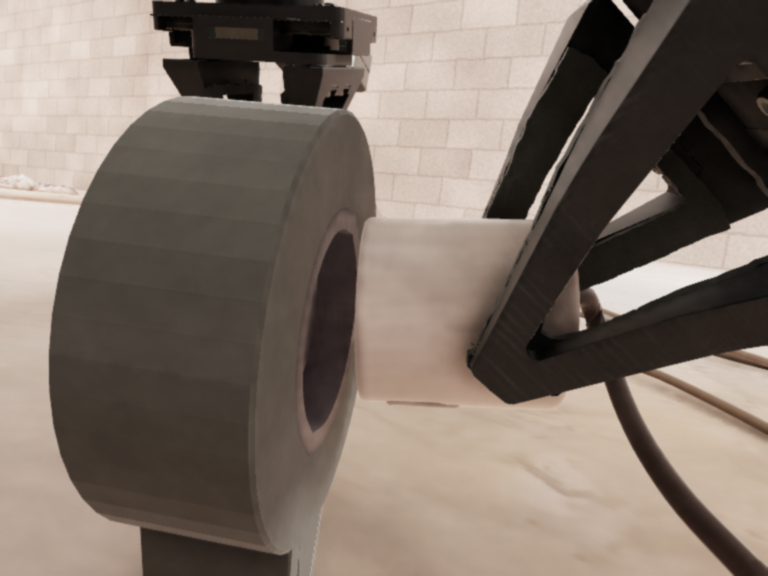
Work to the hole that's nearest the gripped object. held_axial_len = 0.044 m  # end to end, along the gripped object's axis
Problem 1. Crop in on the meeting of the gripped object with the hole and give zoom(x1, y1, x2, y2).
zoom(250, 110, 670, 530)
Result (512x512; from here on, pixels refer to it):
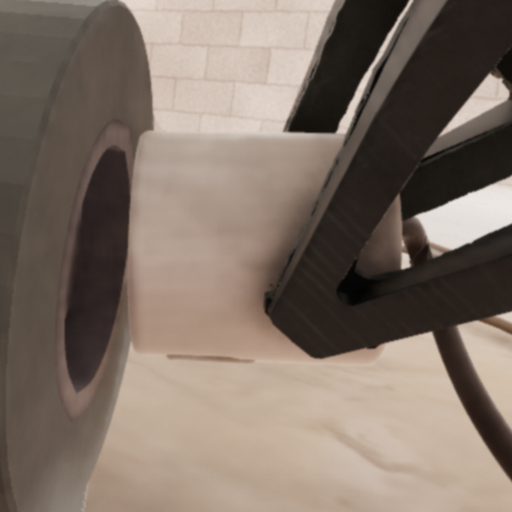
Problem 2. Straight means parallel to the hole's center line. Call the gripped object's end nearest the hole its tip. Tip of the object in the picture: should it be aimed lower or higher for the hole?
higher
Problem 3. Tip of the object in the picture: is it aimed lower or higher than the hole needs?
lower
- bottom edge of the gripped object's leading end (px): [134, 354]
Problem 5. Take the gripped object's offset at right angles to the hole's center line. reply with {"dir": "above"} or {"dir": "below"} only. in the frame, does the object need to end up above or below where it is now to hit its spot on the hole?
{"dir": "below"}
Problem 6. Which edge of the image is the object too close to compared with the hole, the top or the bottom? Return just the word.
top
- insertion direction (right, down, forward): [-0.98, -0.13, 0.15]
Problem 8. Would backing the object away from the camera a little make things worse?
Yes
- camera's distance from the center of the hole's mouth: 13.1 cm
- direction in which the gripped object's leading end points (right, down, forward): [-1.00, -0.03, 0.06]
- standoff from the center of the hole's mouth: 4.9 mm
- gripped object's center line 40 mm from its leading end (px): [355, 249]
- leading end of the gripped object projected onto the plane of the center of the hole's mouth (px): [113, 238]
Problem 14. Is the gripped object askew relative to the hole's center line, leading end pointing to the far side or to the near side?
near side
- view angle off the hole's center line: 77°
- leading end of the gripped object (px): [138, 242]
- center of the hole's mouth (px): [101, 266]
